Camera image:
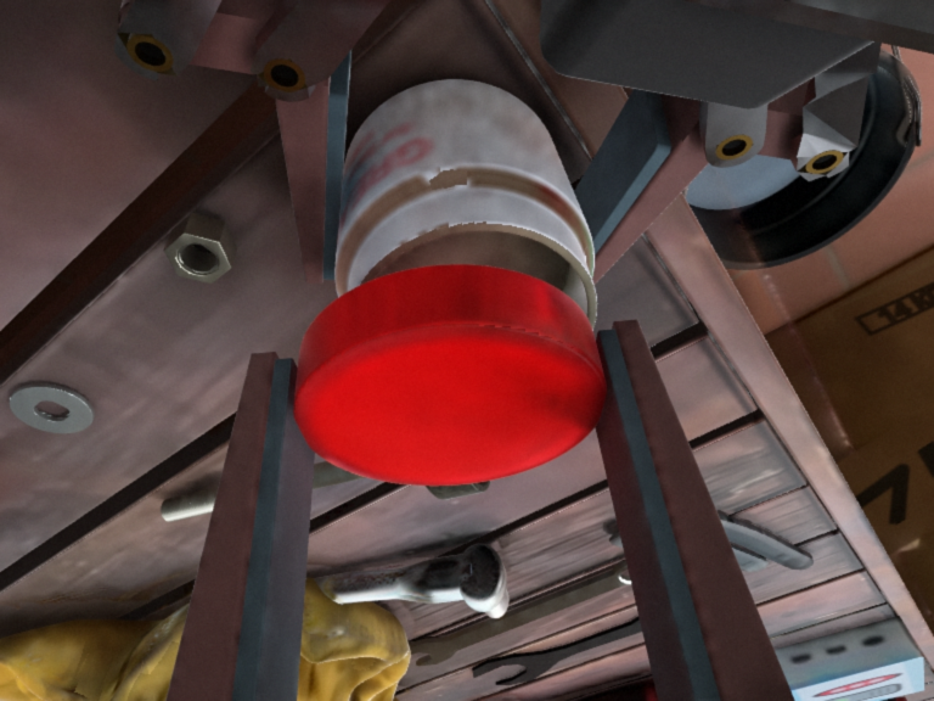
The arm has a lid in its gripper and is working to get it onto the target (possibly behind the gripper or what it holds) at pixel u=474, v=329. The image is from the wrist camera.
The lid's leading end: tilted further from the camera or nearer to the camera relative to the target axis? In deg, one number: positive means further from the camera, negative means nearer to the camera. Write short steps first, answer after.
If it were straight, the lid would be seen about 47° from end-on
It's seen about 55° from end-on
Its rear end leans 55 - 47 = 8° further from the camera, so its leading end points nearer to the camera
Answer: -8
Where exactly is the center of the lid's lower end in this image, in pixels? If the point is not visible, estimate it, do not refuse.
(448, 365)
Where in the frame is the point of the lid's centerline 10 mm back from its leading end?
(452, 410)
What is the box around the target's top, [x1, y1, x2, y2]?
[347, 223, 597, 409]
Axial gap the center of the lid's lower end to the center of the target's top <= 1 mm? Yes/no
No
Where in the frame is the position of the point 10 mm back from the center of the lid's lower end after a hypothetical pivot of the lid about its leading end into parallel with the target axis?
(453, 405)
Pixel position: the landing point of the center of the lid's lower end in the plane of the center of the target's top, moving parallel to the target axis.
(445, 332)
